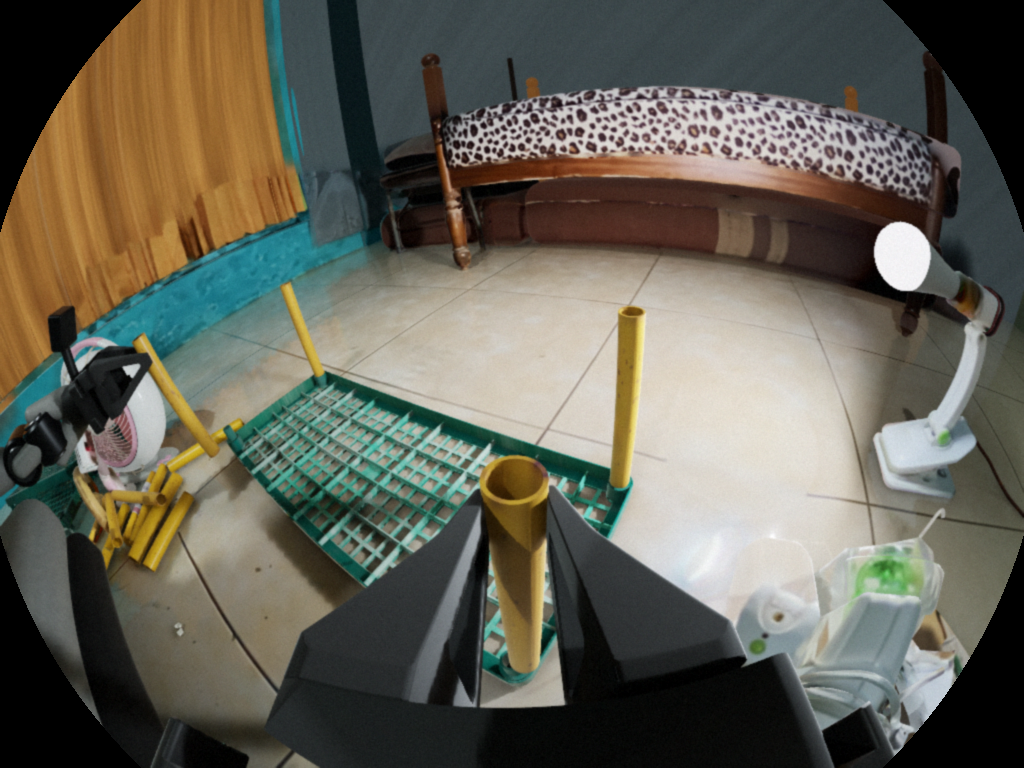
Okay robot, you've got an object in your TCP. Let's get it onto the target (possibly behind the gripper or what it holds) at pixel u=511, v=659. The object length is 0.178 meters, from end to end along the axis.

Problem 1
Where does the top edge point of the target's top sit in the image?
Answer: (511, 649)

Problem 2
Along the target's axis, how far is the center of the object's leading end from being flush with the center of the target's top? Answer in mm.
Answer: Unclear from nearly end-on: probably 0 to 16 mm. A look from the side would help.

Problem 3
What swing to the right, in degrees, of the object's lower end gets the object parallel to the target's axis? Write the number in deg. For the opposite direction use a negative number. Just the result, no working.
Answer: +5

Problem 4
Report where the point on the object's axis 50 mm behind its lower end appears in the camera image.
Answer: (523, 636)

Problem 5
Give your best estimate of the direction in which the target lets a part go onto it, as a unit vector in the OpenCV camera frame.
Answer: [0.12, 0.82, 0.56]

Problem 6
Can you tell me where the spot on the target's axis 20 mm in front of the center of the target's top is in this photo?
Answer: (507, 653)

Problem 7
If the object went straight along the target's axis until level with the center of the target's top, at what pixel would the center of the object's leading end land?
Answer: (525, 661)

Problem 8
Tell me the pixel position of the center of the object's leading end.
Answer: (524, 660)

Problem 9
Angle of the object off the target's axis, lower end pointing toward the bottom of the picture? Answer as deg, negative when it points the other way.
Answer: +3

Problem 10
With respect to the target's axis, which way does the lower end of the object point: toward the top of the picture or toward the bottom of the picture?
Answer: down

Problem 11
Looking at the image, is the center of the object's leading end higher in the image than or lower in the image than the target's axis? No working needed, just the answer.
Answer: lower

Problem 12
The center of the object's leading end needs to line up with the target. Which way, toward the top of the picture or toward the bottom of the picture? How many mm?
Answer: up, 2 mm

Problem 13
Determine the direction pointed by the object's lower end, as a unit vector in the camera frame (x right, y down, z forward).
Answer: [0.04, 0.86, 0.51]
